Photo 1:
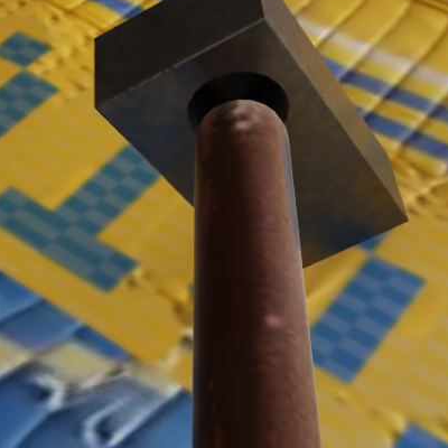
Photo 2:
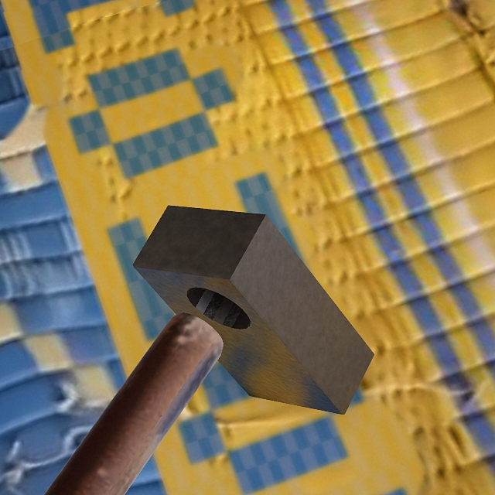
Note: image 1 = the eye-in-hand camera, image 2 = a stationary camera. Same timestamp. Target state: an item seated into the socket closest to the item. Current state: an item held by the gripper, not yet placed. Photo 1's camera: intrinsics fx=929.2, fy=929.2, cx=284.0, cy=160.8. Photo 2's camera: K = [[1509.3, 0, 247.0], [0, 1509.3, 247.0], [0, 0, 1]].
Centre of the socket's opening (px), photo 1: (238, 111)
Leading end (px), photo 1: (241, 133)
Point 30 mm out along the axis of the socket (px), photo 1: (252, 199)
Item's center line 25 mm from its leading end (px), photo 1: (244, 206)
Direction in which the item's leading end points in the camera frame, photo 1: [-0.07, -0.66, 0.75]
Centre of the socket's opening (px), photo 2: (218, 308)
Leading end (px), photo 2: (199, 331)
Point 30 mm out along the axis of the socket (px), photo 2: (179, 378)
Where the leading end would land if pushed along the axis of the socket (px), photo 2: (215, 302)
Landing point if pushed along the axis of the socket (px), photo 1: (235, 97)
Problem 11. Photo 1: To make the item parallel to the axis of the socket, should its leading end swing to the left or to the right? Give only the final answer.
Left
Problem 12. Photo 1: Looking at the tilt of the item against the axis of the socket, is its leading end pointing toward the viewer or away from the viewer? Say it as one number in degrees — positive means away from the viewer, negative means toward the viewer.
4
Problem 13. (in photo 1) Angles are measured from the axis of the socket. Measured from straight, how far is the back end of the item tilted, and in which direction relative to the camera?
4°, toward the camera
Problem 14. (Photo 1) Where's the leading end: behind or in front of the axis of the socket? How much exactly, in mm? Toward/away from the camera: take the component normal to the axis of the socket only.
5 mm in front
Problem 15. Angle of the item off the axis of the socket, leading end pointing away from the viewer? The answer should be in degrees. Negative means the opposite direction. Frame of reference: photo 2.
2
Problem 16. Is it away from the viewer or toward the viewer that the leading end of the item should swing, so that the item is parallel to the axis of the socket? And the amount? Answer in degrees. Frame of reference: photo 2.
2 degrees toward
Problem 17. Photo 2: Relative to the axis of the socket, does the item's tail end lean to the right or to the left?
Left
